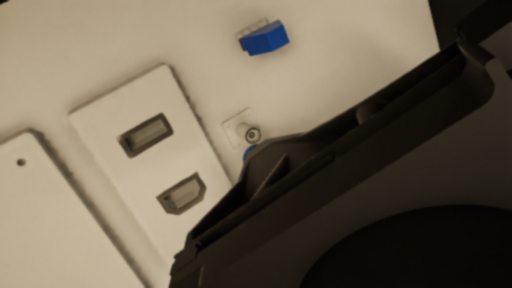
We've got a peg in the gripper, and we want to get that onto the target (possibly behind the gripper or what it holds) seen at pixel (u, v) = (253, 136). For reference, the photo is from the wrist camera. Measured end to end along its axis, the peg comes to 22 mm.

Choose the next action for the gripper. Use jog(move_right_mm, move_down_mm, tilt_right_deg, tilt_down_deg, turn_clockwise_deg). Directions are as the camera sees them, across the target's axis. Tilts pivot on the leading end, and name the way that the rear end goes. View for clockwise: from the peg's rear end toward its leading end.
jog(3.9, -7.5, 5, 1, 0)

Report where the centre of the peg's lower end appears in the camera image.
(257, 158)

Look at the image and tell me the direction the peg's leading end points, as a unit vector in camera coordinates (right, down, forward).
[-0.31, -0.23, 0.92]

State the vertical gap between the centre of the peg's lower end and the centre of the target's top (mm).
13.5 mm

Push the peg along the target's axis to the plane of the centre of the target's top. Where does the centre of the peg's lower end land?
(246, 151)
